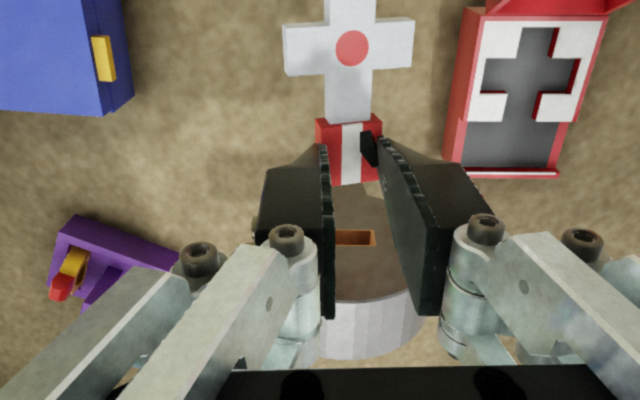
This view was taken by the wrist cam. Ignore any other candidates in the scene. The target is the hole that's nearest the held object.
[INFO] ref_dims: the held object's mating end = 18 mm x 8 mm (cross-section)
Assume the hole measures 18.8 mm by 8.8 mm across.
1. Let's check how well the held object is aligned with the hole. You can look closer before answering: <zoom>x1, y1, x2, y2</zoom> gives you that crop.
<zoom>150, 0, 530, 380</zoom>
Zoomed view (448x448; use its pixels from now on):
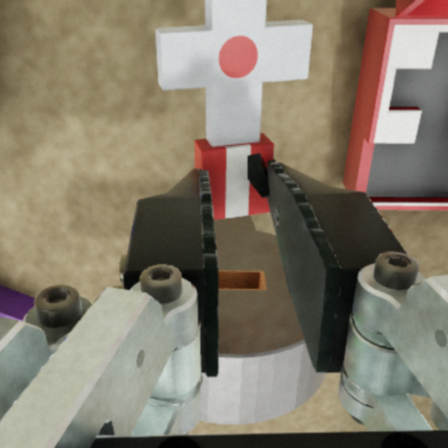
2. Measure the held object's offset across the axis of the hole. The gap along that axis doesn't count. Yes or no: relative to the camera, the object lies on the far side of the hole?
No
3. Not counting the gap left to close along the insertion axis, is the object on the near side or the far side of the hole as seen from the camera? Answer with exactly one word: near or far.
near
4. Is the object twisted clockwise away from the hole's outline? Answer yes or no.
No
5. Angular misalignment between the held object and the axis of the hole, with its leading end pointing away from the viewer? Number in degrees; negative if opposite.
+1
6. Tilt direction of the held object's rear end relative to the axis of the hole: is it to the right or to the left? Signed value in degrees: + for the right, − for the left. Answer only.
-1
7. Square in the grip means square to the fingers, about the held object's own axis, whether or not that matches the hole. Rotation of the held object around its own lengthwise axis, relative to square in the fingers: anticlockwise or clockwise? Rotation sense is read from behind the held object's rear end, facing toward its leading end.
Anticlockwise
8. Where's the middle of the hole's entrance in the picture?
(229, 279)
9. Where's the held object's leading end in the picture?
(232, 210)
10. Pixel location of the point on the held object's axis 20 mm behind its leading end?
(233, 137)
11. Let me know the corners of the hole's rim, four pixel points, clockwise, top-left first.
(199, 271), (260, 271), (262, 289), (198, 288)
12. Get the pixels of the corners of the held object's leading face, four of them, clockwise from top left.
(195, 207), (259, 199), (270, 213), (202, 222)
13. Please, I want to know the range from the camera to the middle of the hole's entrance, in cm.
15.6 cm
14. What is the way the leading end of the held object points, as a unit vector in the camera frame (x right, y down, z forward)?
[0.01, 0.85, 0.52]
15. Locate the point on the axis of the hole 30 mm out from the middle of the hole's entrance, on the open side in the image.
(233, 189)
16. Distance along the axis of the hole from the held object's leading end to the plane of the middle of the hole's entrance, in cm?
2.8 cm
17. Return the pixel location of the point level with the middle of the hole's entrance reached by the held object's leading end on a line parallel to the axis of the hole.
(229, 295)
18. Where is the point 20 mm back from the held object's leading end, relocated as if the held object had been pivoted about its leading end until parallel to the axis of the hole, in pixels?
(234, 136)
